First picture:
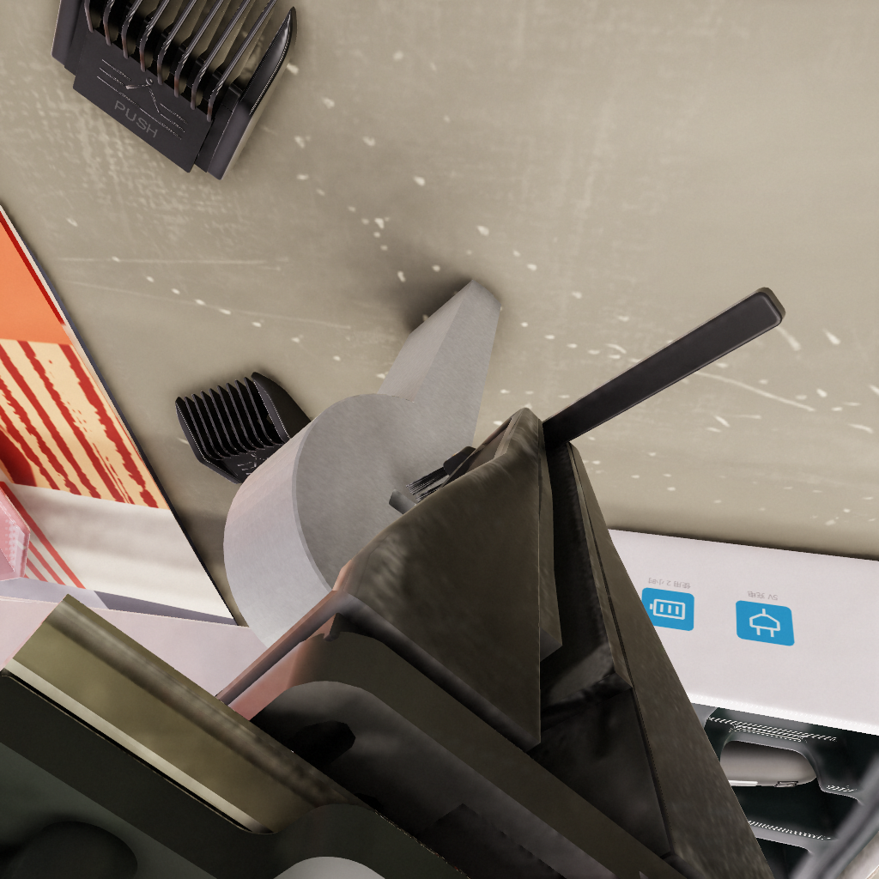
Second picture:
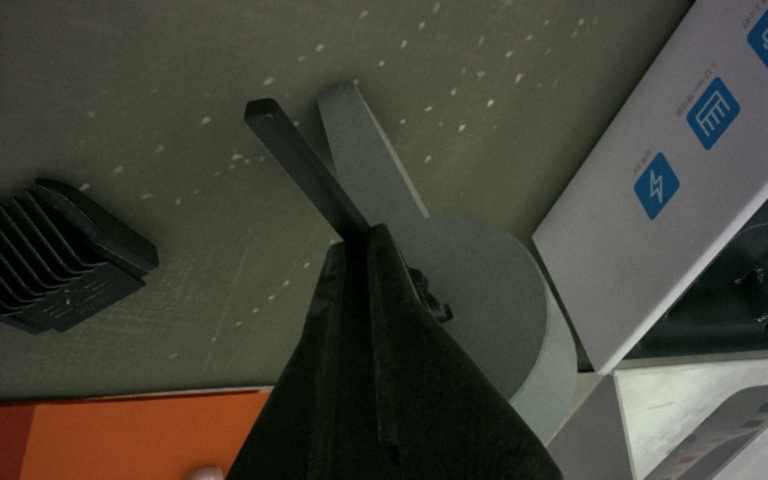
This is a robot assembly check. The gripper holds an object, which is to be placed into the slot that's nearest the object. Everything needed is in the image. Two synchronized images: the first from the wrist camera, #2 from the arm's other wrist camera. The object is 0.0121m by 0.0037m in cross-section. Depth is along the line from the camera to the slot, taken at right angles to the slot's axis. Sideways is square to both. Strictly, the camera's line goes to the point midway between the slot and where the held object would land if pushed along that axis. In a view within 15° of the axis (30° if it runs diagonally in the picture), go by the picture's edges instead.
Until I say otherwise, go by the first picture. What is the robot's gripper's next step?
Twist the object 24° counterclockwise, as seen from its rear end. Then guide it straight in.

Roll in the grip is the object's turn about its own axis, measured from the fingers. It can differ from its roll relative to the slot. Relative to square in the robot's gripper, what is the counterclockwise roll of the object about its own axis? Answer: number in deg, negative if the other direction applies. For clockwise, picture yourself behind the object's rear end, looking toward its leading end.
-17

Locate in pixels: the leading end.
(423, 508)

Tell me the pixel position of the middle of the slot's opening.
(414, 512)

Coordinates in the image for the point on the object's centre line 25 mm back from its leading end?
(503, 461)

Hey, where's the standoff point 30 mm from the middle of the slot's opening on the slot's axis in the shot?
(510, 456)

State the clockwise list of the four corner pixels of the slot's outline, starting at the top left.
(393, 488), (439, 520), (434, 536), (387, 504)

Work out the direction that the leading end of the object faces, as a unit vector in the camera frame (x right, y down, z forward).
[-0.61, 0.41, 0.67]

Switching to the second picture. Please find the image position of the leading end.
(422, 316)

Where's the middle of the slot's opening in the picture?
(425, 322)

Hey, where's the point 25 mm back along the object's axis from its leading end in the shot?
(383, 266)

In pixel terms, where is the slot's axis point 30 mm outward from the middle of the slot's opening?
(378, 261)

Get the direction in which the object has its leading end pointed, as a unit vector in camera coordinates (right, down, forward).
[0.36, 0.48, 0.80]

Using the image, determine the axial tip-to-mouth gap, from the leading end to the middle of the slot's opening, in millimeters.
3 mm

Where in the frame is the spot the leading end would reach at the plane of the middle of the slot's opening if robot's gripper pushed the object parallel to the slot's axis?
(426, 321)

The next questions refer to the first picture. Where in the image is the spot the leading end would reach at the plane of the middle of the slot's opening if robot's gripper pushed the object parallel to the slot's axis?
(415, 512)

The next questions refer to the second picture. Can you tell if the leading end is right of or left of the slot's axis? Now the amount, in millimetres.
0 mm
